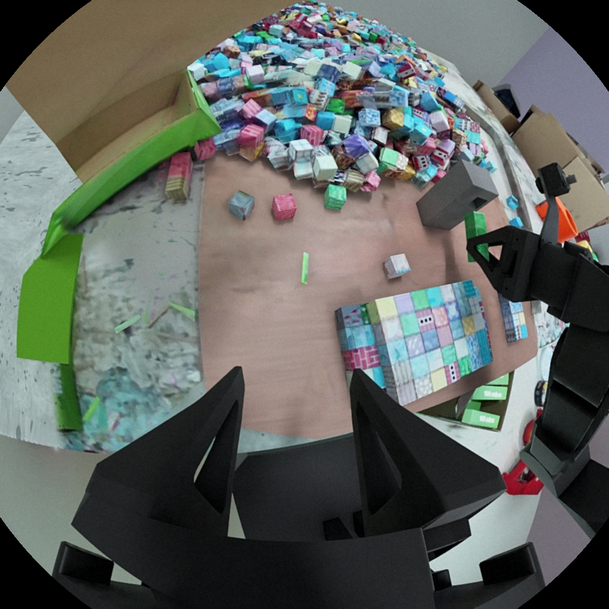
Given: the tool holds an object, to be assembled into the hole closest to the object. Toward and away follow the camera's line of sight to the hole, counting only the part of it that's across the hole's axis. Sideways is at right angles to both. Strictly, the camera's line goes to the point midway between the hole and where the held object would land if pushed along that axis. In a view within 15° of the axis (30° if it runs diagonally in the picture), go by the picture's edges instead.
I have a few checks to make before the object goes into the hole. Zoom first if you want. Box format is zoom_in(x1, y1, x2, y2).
zoom_in(420, 180, 520, 280)
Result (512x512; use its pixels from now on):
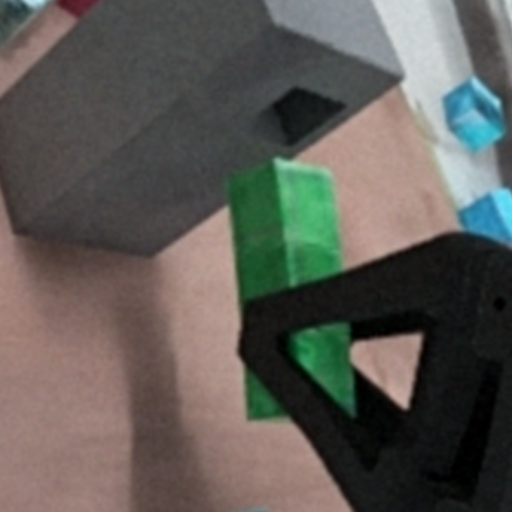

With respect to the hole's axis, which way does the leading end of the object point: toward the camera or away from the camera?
toward

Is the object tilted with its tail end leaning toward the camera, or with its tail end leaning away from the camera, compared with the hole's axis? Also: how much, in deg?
away, 10°

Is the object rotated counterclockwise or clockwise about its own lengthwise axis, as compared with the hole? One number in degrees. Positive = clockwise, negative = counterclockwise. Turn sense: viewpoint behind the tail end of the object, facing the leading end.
-7

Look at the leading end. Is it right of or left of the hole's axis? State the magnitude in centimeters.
left, 0.88 cm

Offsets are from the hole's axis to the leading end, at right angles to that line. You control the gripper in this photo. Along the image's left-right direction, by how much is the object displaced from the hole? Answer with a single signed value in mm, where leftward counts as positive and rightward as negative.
+8.8 mm

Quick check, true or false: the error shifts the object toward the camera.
False

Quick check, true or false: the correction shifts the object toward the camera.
True

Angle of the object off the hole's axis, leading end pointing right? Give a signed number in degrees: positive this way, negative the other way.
13
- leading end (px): x=277, y=172
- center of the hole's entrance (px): x=293, y=117
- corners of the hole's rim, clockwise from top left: x=236, y=130, x=295, y=85, x=349, y=105, x=290, y=147
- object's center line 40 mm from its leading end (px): x=295, y=336
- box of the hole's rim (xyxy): [236, 85, 349, 147]
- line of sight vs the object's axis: 76°
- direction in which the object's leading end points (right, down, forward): [-0.04, -1.00, -0.07]
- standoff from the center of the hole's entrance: 1.00 cm
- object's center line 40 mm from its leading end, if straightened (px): x=327, y=323
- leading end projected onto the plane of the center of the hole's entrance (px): x=264, y=137
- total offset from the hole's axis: 1.03 cm
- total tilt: 17°
